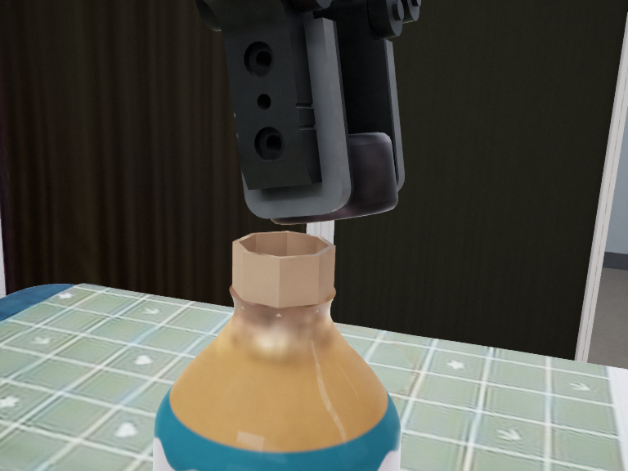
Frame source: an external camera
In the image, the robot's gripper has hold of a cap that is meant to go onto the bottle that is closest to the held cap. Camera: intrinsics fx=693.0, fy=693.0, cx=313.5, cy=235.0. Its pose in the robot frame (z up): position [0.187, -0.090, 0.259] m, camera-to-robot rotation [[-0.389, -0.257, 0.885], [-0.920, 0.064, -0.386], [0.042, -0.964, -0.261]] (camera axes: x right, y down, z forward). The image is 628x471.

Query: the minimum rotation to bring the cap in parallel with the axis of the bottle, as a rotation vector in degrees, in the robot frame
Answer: [5, -13, 0]
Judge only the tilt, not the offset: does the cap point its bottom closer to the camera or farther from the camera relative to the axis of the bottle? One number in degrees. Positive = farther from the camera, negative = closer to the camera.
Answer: -10
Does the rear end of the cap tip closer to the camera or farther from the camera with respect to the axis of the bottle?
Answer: Farther
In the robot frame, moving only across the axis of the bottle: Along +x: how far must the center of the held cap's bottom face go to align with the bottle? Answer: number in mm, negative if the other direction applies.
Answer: +9
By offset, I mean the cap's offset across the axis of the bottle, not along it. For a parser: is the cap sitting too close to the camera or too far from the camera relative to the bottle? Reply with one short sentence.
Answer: It is too close to the camera.
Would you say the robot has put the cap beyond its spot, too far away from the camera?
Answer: No
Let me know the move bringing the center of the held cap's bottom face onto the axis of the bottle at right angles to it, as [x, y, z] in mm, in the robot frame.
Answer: [9.2, 8.8, 0.0]
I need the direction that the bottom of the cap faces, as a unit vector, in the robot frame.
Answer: [-0.23, -0.09, -0.97]
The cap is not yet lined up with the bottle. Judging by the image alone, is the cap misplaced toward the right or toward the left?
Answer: Toward the right
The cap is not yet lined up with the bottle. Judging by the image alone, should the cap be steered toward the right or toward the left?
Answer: Toward the left
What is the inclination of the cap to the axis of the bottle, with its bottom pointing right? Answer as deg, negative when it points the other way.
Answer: +10
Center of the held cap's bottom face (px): (334, 216)
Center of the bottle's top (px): (283, 243)
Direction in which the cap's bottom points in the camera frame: [0.14, 0.99, 0.08]
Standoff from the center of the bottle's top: 8 mm
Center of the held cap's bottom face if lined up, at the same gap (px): (284, 209)
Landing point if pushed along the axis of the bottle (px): (332, 251)
